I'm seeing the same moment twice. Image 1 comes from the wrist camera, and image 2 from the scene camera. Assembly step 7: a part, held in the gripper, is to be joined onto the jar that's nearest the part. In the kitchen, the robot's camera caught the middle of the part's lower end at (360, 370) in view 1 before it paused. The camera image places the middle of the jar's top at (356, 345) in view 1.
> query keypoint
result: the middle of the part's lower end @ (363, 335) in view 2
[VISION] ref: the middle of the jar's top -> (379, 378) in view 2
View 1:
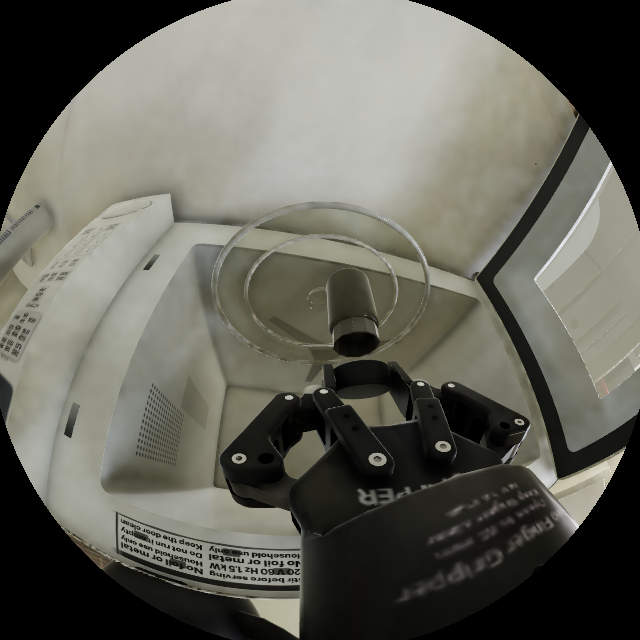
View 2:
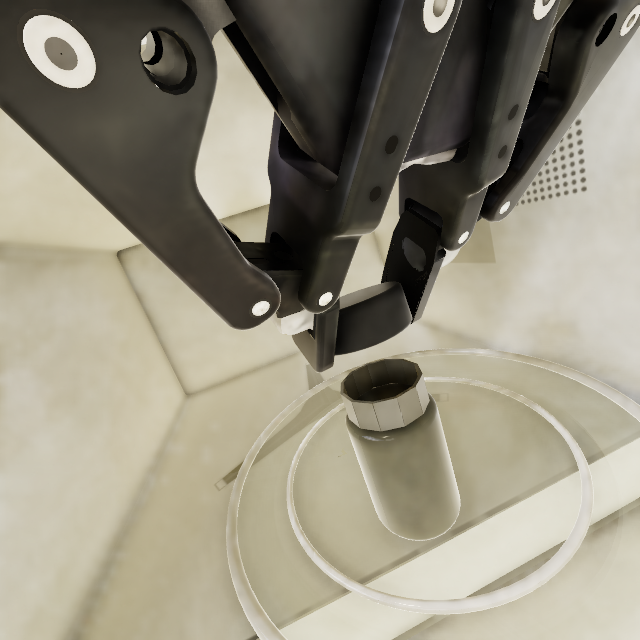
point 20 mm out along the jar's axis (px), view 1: (359, 367)
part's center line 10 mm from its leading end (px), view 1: (361, 383)
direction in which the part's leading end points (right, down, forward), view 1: [-0.02, -0.83, 0.55]
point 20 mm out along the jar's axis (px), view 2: (367, 338)
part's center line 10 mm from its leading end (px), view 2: (355, 313)
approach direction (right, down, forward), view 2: [0.31, 0.92, 0.26]
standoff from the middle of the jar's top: 21 mm
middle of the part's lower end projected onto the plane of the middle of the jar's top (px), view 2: (376, 378)
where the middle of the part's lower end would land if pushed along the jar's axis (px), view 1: (356, 346)

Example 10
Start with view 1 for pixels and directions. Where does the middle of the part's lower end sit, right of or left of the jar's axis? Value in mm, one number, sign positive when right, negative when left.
0

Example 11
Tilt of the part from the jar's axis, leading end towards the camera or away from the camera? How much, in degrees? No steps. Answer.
6 degrees towards

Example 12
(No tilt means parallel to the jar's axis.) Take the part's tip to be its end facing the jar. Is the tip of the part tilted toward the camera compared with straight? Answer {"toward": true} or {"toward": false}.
{"toward": true}

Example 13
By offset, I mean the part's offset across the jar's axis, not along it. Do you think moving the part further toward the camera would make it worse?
No

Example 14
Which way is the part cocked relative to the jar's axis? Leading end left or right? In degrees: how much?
1 degree right
